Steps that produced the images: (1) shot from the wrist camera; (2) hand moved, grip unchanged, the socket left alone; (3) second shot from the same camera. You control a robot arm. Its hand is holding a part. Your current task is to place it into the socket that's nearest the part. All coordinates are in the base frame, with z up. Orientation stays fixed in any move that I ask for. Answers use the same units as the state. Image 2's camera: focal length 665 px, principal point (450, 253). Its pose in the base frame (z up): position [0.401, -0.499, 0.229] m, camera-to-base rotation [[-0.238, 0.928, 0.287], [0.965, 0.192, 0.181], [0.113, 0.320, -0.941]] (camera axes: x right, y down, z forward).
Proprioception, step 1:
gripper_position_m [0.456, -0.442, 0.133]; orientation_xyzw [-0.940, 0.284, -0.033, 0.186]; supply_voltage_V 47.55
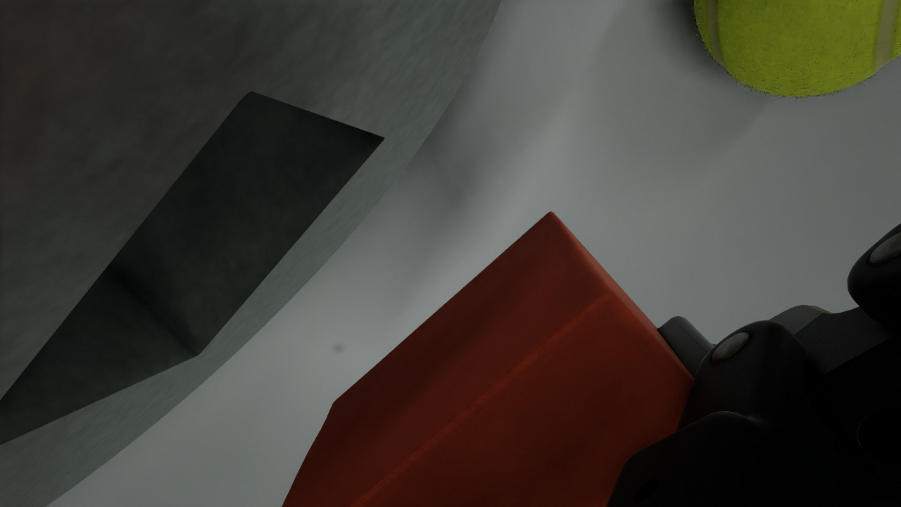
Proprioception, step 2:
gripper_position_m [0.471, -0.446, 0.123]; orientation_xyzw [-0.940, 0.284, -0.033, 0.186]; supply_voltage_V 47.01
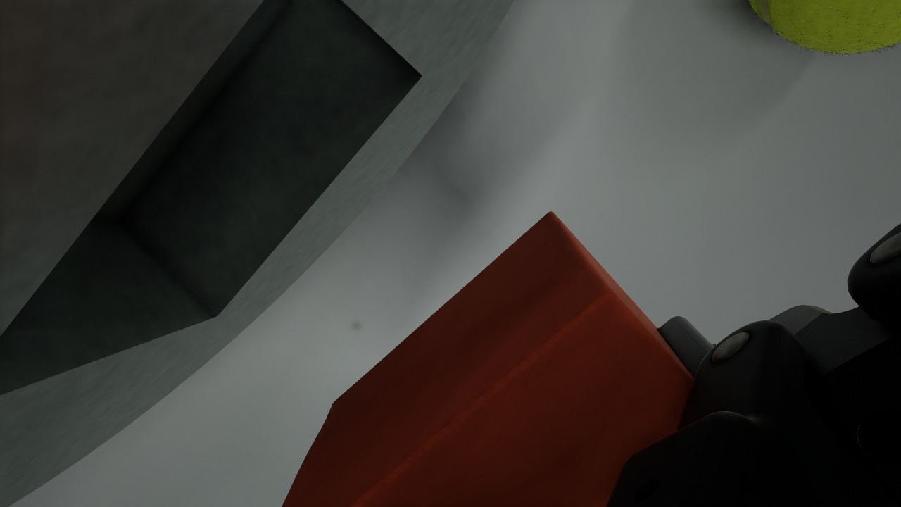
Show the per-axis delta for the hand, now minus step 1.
[0.015, -0.004, -0.010]
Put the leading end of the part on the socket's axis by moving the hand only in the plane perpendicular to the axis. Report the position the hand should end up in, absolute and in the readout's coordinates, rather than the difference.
[0.470, -0.447, 0.127]
